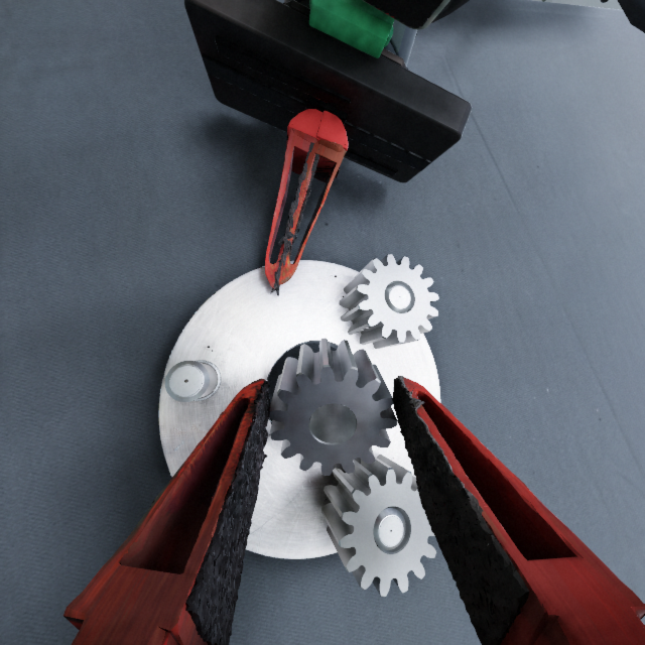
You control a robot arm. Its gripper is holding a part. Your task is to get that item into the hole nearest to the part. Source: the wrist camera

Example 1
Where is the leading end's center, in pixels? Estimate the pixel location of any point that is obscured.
(329, 385)
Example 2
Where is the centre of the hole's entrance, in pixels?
(318, 393)
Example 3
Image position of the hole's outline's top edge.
(318, 340)
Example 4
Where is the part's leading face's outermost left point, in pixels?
(277, 380)
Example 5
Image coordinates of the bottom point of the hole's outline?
(318, 449)
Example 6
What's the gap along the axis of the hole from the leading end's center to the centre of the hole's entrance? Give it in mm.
Hard to tell when looking along the axis: probably 17 to 32 mm. A side view would settle it.
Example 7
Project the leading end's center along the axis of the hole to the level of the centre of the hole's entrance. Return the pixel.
(318, 384)
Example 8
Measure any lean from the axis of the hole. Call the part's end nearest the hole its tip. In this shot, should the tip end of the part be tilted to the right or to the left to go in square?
It should be tilted to the left.
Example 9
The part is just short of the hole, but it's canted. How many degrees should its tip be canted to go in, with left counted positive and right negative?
+12°
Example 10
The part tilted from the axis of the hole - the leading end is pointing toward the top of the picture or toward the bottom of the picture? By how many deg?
Up, 28°
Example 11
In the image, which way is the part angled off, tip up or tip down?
Tip up
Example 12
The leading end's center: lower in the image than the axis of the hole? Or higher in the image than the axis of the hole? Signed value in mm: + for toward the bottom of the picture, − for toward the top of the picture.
-4.1
